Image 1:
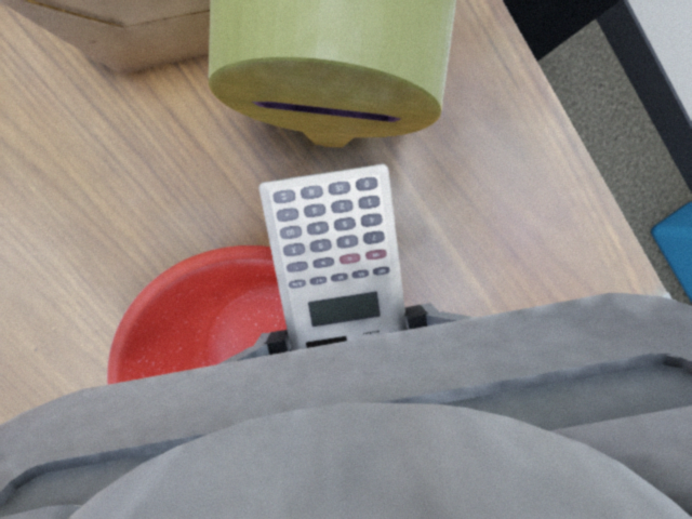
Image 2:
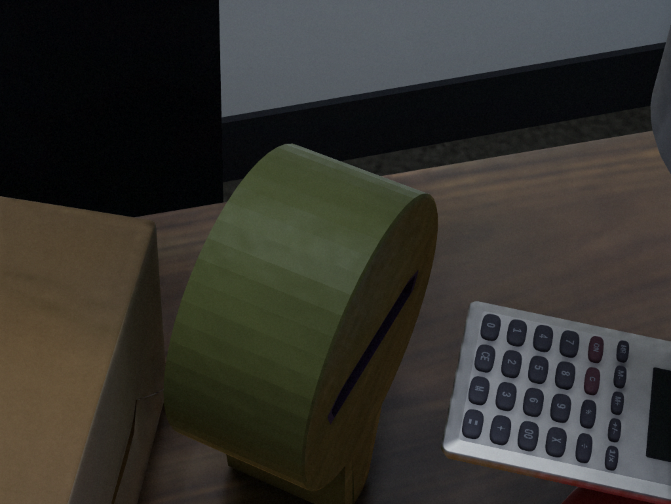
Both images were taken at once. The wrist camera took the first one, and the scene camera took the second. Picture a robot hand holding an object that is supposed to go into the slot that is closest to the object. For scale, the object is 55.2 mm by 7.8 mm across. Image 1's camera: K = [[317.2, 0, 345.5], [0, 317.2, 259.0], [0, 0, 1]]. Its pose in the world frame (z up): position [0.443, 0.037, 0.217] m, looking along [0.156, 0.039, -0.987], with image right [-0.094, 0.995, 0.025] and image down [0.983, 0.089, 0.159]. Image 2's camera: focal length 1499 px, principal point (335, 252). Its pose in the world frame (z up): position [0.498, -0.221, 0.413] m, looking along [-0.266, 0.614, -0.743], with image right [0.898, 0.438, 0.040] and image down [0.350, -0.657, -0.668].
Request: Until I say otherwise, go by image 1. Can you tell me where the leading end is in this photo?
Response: (322, 173)
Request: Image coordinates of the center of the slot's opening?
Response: (327, 111)
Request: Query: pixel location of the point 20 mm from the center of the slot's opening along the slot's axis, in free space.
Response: (323, 161)
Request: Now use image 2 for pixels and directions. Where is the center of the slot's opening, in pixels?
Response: (374, 343)
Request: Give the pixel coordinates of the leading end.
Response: (454, 375)
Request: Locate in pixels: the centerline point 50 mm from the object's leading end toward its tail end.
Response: (631, 413)
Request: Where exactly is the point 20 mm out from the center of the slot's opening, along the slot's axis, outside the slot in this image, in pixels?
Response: (439, 369)
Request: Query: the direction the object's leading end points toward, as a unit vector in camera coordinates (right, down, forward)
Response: [-0.98, -0.20, 0.09]
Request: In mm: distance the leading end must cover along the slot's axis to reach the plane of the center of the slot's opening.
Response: 24.8 mm
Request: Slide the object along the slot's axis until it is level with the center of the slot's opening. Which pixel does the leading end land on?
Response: (374, 343)
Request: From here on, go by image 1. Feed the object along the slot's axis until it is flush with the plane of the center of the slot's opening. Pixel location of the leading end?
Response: (327, 111)
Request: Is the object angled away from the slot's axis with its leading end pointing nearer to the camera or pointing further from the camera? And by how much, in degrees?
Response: nearer, 1 degree
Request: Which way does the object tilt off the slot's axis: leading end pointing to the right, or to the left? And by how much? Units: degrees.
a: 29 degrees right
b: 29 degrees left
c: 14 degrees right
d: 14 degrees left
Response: d
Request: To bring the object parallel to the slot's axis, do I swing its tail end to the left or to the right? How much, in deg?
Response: left, 14 degrees
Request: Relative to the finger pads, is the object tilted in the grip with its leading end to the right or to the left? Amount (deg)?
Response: right, 2 degrees
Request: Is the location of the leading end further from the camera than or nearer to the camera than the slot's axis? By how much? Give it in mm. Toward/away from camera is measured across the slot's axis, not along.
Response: nearer, 0.1 mm
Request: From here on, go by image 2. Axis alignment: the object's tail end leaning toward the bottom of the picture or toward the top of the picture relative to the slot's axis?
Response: up
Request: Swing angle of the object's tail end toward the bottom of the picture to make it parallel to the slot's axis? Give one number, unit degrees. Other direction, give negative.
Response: 10
